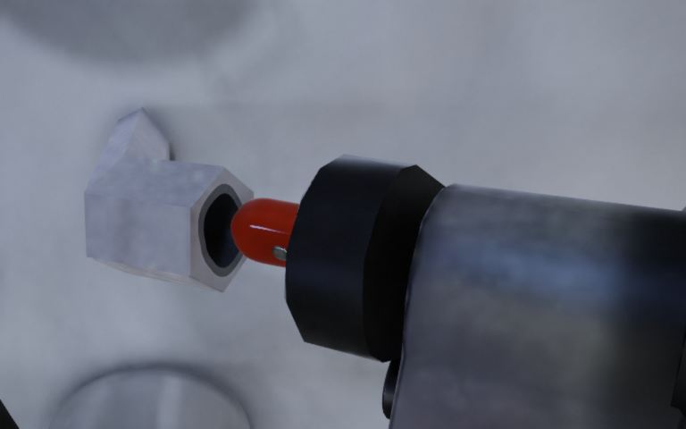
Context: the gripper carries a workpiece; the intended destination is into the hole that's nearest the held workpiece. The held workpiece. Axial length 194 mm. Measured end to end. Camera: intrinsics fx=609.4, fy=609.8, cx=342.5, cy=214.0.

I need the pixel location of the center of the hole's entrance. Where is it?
(224, 231)
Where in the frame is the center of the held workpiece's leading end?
(235, 225)
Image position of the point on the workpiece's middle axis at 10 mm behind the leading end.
(268, 231)
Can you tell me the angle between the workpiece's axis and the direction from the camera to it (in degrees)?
59
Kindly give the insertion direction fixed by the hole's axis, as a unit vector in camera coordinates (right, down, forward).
[-0.92, -0.12, 0.38]
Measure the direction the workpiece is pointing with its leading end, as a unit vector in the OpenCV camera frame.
[-0.92, -0.14, 0.37]
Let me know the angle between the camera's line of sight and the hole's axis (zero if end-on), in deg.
57
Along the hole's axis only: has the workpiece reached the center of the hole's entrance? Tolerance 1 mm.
no
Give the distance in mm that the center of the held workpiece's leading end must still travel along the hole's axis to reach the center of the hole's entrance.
5 mm
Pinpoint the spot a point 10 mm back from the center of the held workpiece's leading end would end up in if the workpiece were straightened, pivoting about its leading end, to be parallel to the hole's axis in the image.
(268, 230)
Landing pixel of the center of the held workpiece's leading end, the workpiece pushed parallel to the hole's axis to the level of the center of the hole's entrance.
(218, 223)
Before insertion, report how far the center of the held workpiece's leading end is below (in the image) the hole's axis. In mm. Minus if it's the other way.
-2
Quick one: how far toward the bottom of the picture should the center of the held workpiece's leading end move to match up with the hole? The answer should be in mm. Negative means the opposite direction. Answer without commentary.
2
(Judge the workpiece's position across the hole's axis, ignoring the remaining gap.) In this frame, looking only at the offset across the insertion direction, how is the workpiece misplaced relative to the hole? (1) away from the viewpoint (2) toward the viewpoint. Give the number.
2
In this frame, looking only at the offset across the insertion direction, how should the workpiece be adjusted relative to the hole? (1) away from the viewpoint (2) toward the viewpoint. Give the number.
1
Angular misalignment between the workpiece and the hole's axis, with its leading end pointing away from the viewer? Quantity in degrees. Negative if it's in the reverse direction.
-1
